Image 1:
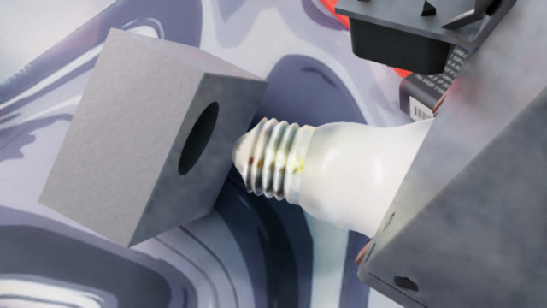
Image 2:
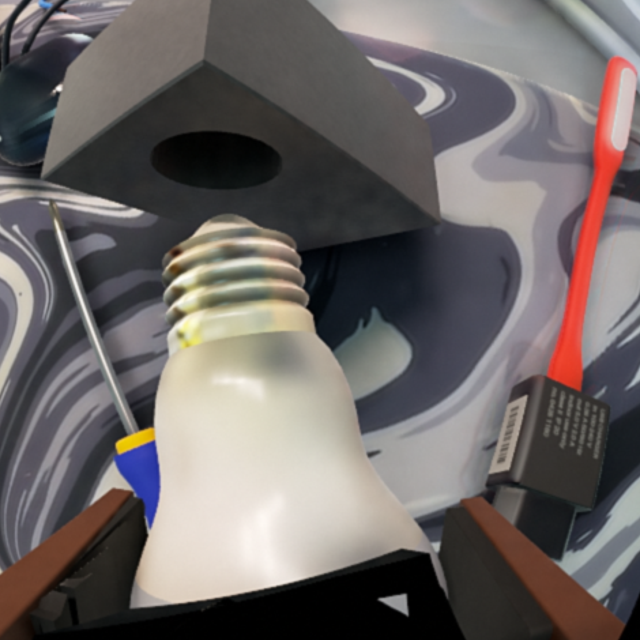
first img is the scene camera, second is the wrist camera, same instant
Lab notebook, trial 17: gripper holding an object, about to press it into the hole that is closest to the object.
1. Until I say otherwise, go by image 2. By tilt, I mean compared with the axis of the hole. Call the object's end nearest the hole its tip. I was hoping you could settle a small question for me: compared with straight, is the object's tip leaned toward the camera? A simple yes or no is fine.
No

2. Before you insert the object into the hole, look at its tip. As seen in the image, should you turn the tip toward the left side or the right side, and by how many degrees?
The right side, 10 degrees

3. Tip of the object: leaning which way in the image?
Left

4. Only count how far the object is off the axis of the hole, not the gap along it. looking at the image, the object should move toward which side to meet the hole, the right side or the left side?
the left side

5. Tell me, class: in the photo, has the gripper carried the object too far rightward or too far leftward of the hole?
It has carried it too far rightward.
